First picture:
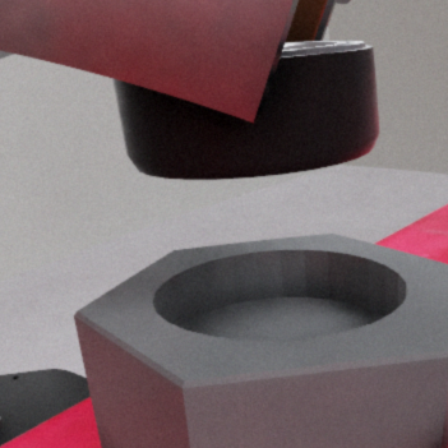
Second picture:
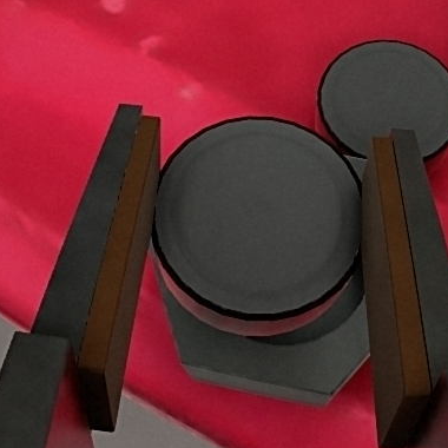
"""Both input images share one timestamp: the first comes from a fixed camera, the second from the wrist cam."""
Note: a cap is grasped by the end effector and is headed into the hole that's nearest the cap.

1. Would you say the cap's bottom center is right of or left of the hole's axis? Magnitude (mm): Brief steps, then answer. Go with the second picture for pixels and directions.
Bottom at (255, 240), hole at (282, 257)
Gap along the axis ≈ 18.6 mm
Pushed straight in, it lands at (257, 271)
Its miss has a component of 25.4 px left
Scale that way ≈ 5.07 px/mm
Offset = 25.4 / 5.07 = 5.0 mm
So: left, 5.0 mm

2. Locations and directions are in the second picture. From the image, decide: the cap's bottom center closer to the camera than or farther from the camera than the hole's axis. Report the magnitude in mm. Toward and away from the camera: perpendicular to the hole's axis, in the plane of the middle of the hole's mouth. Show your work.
The second picture: bottom at (255, 240), hole at (282, 257)
The first picture: bottom at (254, 149), hole at (279, 286)
Let g be the gap along the axis, d the offset away from the second picture's camera, and s the offset to the right in the second picture
s ≈ -5.0 mm
In the second picture it looks 2.8 mm out along the axis: 0.3 g + 0.95 d + 0.05 s = 2.8
In the first picture it looks 19.3 mm out along the axis: 0.94 g - 0.04 d - 0.34 s = 19.3
Solving: g = 18.6 mm, d = -2.7 mm
So: closer, 2.7 mm

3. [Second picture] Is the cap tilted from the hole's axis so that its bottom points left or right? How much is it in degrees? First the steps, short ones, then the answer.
Bottom at (255, 240)
10 mm back along its center line: (258, 220)
If it were straight, that would be at (253, 220)
The difference has a component of 4.7 px right
At about 6.23 px/mm, that's 4.7 / 6.23 = 0.8 mm
Its back end leans asin(0.8 / 10) = 5° that way, so its bottom points left
So: left, 5°
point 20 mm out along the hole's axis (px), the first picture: (267, 142)
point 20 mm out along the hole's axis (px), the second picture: (284, 223)
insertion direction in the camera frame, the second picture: [-0.02, 0.52, 0.85]
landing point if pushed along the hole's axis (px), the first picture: (265, 274)

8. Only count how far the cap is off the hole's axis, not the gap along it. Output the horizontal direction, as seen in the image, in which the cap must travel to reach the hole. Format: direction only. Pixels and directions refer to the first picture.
right

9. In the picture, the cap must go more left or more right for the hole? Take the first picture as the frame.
More right

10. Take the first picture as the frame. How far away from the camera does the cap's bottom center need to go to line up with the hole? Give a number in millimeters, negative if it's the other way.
-5.3
